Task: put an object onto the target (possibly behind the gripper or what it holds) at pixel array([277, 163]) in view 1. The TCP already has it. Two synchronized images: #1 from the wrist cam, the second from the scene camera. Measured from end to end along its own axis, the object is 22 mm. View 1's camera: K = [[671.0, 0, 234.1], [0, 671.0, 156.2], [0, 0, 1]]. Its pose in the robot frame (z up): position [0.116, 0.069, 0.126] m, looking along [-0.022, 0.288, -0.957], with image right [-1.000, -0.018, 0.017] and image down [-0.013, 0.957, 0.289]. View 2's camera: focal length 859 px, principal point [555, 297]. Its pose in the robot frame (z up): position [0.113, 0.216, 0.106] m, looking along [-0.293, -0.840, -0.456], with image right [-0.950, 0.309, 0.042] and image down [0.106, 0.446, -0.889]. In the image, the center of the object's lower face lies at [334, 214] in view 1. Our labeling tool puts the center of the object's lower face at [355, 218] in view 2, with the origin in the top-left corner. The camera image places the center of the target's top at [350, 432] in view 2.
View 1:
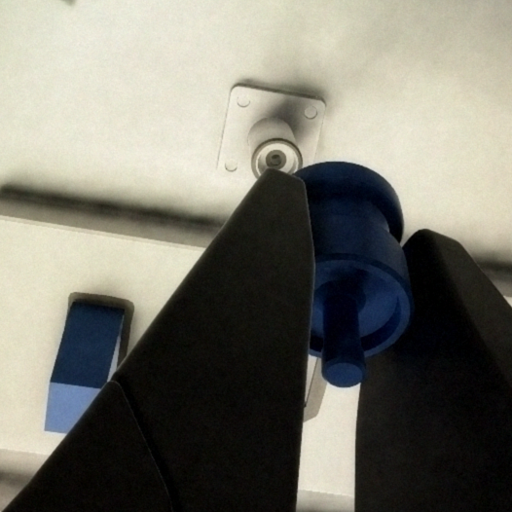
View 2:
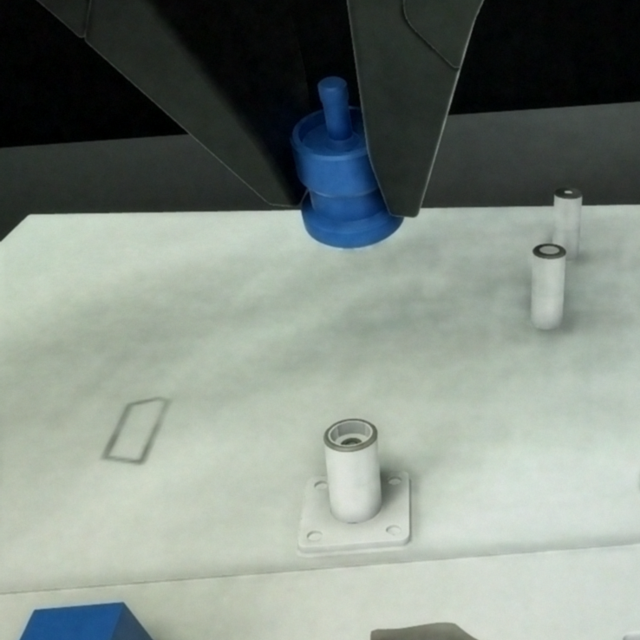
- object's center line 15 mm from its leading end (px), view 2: [340, 130]
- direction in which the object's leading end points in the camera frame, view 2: [-0.02, 0.73, 0.68]
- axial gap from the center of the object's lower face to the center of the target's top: 34.4 mm
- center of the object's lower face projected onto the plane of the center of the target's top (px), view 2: [368, 412]
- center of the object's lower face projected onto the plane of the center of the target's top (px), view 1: [299, 134]
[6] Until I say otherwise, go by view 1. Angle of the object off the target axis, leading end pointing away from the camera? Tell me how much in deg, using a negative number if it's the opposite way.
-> -12
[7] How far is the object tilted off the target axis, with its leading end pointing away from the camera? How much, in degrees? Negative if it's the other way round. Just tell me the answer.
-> -12
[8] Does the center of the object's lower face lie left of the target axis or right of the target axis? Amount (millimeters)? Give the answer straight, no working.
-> 4.9 mm right
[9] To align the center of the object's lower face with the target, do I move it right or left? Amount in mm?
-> 4.9 mm left
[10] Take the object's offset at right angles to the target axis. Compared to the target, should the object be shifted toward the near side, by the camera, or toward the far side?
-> Toward the far side, 3.5 mm.
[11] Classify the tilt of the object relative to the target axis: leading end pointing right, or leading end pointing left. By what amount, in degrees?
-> 11° right
